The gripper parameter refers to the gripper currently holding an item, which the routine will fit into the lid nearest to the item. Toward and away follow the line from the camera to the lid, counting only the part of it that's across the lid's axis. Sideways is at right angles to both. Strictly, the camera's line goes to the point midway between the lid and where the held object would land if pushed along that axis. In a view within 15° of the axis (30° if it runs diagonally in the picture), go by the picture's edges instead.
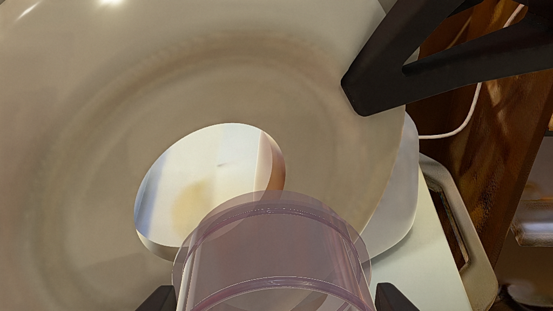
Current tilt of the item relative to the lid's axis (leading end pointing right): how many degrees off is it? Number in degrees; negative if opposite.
+23
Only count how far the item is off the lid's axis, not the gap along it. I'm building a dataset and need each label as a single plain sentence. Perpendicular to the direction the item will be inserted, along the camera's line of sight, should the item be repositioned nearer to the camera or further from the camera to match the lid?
It should be repositioned nearer to the camera.
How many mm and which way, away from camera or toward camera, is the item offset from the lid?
5 mm away from the camera.
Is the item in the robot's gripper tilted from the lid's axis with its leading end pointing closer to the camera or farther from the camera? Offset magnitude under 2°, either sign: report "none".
farther
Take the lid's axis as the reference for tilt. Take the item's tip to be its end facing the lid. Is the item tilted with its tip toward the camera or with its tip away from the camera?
It's tilted 14° with its tip away from the camera.
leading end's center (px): (270, 256)
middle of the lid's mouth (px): (225, 209)
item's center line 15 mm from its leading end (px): (274, 303)
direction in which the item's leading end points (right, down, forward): [-0.06, -0.53, 0.85]
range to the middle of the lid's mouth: 13.3 cm
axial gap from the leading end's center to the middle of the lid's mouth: 0.017 m
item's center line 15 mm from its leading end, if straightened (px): (304, 297)
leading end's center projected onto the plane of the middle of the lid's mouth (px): (239, 216)
